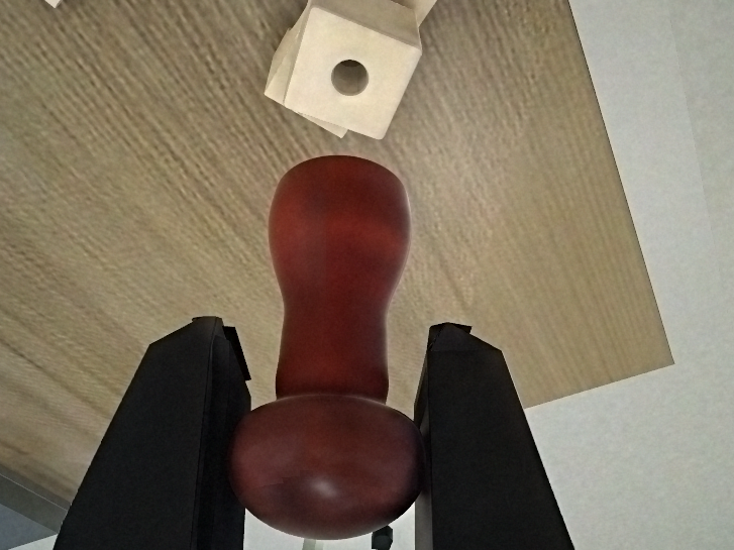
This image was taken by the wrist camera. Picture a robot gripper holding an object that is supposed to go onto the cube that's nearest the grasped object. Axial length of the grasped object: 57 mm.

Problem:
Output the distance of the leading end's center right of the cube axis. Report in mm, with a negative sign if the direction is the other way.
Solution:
-0.7
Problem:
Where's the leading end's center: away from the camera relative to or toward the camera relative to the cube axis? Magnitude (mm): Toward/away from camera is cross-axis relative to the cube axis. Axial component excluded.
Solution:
Toward, 7.9 mm
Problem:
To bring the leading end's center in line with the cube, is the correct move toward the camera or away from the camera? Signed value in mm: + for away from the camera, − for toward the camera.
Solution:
7.9
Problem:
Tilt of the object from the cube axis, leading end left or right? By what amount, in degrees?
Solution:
Right, 1°
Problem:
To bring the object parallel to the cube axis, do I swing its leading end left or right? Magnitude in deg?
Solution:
Left, 1°
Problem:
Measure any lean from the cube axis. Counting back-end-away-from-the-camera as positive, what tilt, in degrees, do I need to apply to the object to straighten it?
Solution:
-16 degrees
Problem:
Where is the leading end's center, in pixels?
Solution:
(342, 199)
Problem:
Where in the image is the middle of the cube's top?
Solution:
(349, 79)
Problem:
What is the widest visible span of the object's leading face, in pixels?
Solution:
134 px
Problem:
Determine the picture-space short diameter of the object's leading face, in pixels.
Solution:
86 px
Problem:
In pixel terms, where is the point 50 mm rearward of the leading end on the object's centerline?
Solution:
(326, 482)
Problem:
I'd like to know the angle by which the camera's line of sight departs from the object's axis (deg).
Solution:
51°
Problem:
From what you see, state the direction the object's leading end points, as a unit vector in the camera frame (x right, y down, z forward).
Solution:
[0.01, -0.86, 0.51]
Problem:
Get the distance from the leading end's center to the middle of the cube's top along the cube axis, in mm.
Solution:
65.5 mm
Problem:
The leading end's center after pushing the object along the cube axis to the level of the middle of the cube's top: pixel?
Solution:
(347, 50)
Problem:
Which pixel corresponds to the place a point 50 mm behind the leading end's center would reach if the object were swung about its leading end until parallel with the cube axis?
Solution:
(332, 440)
